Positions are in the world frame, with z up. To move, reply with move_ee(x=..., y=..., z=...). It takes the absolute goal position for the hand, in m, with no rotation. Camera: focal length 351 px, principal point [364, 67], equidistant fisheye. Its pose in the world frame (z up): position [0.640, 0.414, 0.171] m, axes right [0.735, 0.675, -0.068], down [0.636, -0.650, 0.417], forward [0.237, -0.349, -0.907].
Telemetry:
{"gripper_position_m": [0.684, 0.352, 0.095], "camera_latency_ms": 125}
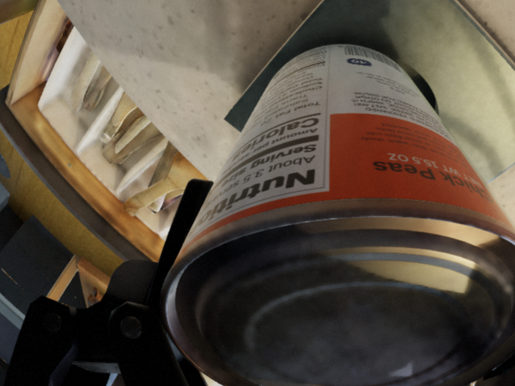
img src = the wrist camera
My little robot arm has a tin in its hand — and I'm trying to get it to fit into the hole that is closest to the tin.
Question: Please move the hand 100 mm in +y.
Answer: move_ee(x=0.684, y=0.452, z=0.095)
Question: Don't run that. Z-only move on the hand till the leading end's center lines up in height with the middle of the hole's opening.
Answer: move_ee(x=0.684, y=0.352, z=0.085)
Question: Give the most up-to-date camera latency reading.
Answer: 125 ms
